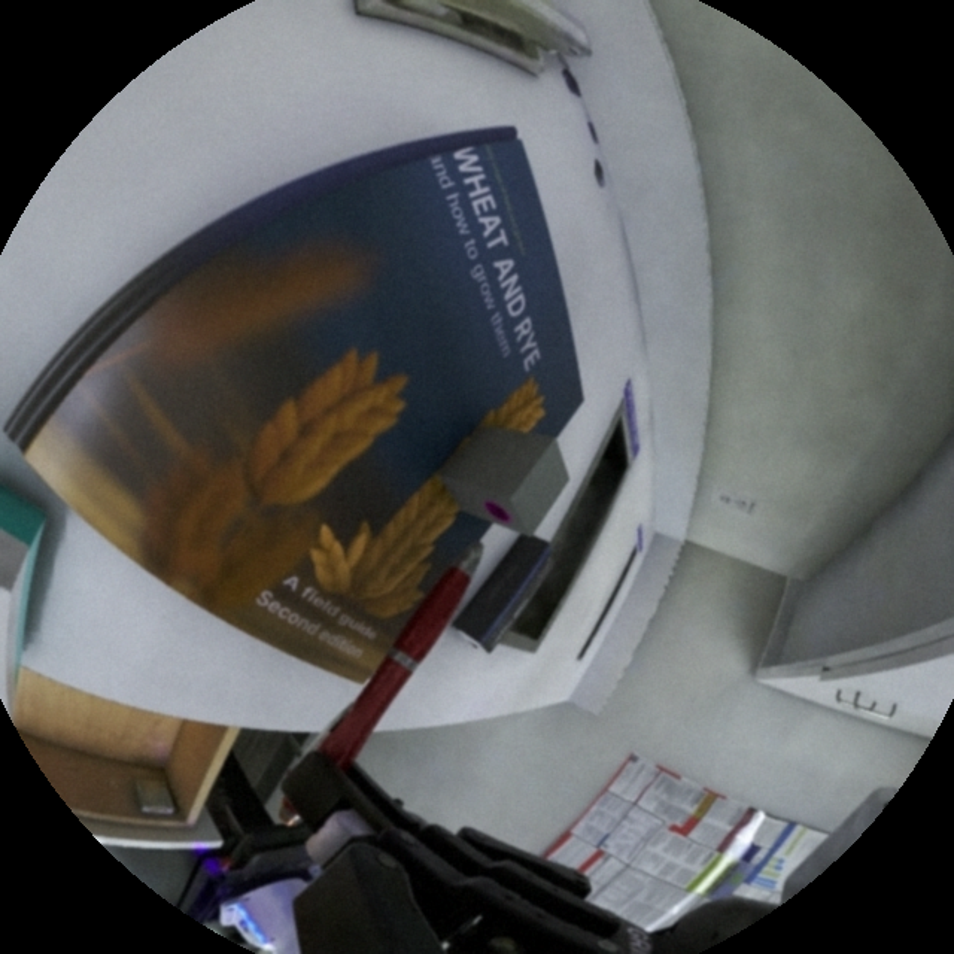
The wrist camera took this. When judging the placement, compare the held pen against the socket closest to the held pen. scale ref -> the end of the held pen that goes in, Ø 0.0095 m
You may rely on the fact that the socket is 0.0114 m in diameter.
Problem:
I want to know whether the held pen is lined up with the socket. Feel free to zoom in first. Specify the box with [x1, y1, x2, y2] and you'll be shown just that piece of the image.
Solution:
[410, 470, 560, 620]
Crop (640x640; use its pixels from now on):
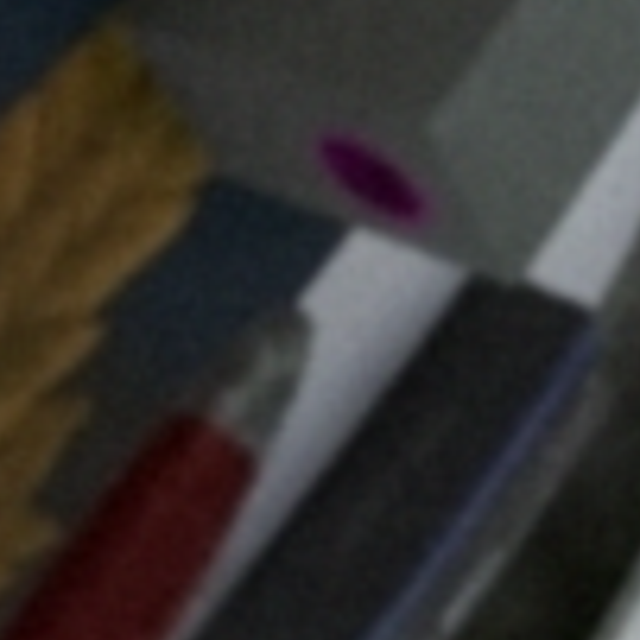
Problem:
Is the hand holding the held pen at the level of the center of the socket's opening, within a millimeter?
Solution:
no
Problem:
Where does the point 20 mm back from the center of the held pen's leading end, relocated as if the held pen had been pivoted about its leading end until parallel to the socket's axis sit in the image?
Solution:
[170, 481]
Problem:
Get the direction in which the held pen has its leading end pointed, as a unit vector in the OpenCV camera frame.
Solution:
[0.50, -0.68, 0.54]
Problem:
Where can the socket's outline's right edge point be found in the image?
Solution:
[418, 215]
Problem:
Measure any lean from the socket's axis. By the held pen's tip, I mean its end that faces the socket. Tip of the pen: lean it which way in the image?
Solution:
Right
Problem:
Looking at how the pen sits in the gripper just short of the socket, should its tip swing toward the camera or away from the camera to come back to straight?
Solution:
Its tip should swing 9° toward the camera.
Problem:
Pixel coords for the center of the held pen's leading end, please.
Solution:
[298, 315]
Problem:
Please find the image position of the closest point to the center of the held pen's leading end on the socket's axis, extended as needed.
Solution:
[279, 301]
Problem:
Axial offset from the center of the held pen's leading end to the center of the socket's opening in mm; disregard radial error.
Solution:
15.4 mm
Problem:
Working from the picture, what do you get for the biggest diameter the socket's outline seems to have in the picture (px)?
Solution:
116
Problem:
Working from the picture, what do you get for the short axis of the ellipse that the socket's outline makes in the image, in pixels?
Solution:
42
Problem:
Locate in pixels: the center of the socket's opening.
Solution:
[371, 181]
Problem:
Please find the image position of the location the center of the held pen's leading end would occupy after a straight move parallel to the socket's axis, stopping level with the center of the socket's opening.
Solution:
[389, 194]
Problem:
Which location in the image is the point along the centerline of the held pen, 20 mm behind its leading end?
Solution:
[187, 485]
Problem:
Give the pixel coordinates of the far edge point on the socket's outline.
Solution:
[360, 197]
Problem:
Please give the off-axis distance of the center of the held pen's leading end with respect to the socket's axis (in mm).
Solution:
2.2
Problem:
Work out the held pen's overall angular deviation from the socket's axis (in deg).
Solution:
10
